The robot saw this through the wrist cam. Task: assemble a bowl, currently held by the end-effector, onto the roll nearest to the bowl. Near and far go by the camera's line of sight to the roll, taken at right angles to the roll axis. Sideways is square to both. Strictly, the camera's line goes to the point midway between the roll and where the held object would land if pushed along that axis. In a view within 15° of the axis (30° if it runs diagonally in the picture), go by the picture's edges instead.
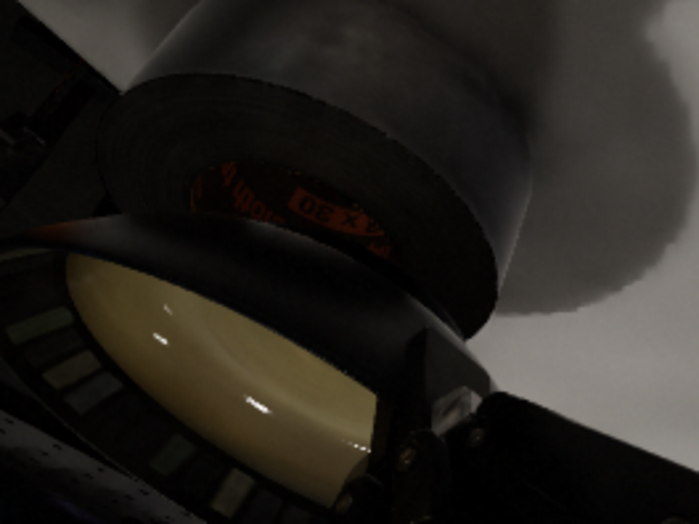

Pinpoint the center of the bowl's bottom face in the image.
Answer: (345, 317)

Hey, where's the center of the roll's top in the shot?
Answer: (292, 239)

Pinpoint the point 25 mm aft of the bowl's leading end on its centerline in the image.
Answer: (310, 375)

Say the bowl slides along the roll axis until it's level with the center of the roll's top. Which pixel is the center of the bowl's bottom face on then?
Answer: (357, 290)

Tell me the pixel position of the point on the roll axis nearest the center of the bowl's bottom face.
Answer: (278, 266)

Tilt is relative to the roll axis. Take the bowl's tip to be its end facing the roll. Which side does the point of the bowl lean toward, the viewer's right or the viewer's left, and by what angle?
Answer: The viewer's right, 7°

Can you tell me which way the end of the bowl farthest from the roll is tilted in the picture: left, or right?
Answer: Left

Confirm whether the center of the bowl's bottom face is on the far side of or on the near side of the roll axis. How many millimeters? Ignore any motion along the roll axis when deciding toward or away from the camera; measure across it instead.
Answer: 13 mm to the far side
